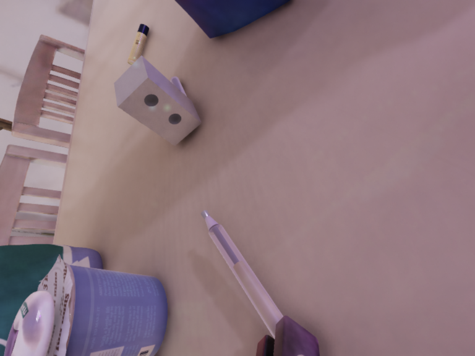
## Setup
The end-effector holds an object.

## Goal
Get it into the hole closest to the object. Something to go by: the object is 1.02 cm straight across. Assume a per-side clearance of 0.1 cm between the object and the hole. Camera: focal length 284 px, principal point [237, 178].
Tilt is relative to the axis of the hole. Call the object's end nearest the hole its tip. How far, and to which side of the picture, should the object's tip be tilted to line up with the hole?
12° to the right

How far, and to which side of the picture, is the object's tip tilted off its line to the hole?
12° to the left

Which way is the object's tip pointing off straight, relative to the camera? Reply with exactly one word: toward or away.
toward

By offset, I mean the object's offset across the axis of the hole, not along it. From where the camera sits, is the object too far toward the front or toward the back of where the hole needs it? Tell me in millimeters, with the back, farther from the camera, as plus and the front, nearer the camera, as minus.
-4 mm

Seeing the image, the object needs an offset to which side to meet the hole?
The right

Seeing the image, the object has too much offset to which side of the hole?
The left

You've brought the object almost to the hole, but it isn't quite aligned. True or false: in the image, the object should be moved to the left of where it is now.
False
